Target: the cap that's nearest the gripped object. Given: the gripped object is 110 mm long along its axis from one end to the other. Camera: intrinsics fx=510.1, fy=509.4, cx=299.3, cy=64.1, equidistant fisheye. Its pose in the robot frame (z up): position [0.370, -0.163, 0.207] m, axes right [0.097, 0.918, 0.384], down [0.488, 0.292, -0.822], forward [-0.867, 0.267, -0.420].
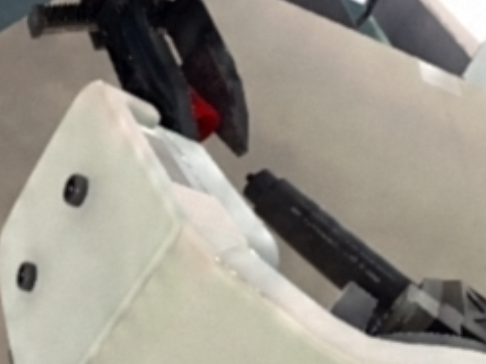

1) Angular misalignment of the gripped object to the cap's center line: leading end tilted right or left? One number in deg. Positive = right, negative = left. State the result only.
-4
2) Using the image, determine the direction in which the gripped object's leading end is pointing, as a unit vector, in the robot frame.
[-0.72, -0.69, -0.04]
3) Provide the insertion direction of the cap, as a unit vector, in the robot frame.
[-0.76, -0.65, 0.01]
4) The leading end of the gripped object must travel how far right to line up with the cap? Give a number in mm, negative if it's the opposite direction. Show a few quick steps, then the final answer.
Leading end at (247, 174), cap at (201, 128)
Gap along the axis ≈ 29.2 mm
Pushed straight in, it lands at (202, 126)
Its miss has a component of 2.5 px right
Scale that way ≈ 2.45 px/mm
Offset = 2.5 / 2.45 = 1.0 mm
Answer: -1.0
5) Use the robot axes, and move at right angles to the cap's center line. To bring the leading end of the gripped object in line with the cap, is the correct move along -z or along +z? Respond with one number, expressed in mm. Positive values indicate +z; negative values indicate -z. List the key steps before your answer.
Move right ≈ -1.0 mm, along [-0.45, 0.53, 0.72]
Move farther from the camera ≈ 0.8 mm, along [-0.47, 0.55, -0.69]
z: -1.0 × 0.72 + 0.8 × -0.69 = -1.3 mm
Answer: -1.3
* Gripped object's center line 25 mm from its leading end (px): (294, 216)
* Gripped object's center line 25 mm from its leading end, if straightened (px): (290, 220)
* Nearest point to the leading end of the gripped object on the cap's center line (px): (245, 177)
